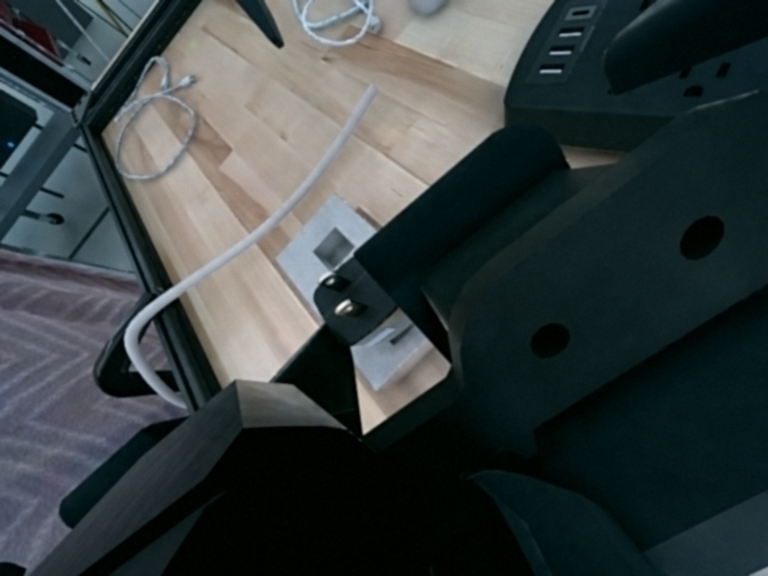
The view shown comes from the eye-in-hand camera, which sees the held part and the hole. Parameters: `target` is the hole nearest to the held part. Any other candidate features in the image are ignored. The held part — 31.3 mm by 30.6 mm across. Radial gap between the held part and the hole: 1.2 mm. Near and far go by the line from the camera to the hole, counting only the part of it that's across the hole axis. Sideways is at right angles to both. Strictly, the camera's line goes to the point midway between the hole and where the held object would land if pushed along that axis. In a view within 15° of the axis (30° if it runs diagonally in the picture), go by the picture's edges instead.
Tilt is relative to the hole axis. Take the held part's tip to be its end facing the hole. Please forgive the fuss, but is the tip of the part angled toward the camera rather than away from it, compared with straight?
No
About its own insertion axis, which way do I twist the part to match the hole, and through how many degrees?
Counterclockwise, through 8 degrees.
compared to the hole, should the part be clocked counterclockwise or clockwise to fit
counterclockwise
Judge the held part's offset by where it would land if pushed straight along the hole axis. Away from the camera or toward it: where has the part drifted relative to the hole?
Toward it
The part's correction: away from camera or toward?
Away from the camera.
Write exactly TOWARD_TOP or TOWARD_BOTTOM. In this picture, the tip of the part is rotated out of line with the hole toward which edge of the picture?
TOWARD_TOP
